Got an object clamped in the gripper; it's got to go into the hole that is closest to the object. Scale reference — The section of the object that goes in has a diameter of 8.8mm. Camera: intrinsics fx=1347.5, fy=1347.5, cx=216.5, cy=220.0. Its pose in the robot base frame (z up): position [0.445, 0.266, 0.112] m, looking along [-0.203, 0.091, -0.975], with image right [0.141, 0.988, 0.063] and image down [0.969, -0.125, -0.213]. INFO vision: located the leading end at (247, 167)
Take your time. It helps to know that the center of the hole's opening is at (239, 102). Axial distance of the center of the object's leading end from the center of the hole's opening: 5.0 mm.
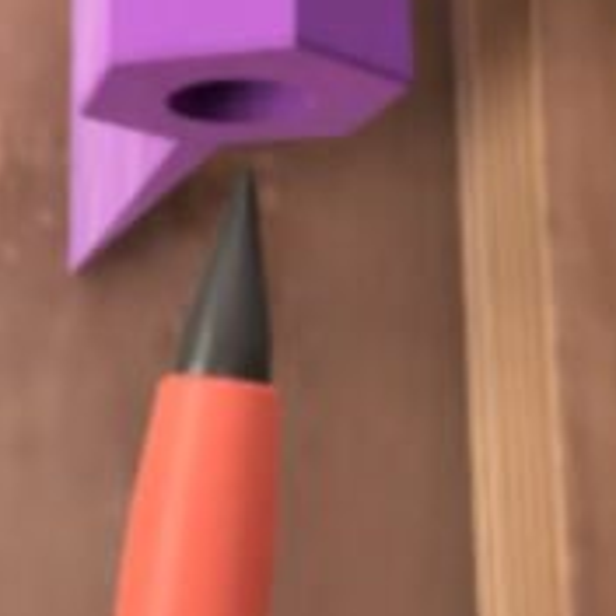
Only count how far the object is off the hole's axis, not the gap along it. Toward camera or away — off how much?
2.5 mm toward the camera.
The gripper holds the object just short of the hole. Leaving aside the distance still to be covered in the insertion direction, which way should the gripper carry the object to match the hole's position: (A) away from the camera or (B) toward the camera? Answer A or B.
A
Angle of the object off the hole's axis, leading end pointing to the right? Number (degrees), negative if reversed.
7
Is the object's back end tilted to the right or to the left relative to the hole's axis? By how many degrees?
left, 7°
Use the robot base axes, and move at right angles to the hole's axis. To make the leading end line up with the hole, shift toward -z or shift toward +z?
-z
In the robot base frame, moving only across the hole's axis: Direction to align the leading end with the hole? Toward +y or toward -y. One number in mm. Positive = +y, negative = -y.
-0.2
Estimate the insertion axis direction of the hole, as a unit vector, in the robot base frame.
[-0.99, 0.13, 0.00]
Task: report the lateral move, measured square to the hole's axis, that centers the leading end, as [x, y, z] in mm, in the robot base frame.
[0.0, -0.2, -2.5]
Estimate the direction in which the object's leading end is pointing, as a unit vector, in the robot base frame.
[-0.97, 0.26, 0.00]
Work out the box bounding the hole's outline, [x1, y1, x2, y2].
[164, 78, 314, 123]
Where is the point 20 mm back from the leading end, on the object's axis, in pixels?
(208, 491)
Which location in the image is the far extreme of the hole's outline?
(240, 123)
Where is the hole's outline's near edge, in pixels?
(239, 78)
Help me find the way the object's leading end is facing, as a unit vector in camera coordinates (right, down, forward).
[0.12, -0.97, 0.22]
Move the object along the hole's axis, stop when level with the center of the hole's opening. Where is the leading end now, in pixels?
(246, 90)
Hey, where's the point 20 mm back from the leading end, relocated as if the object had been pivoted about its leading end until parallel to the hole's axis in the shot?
(252, 494)
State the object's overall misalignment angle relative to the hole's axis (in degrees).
7°
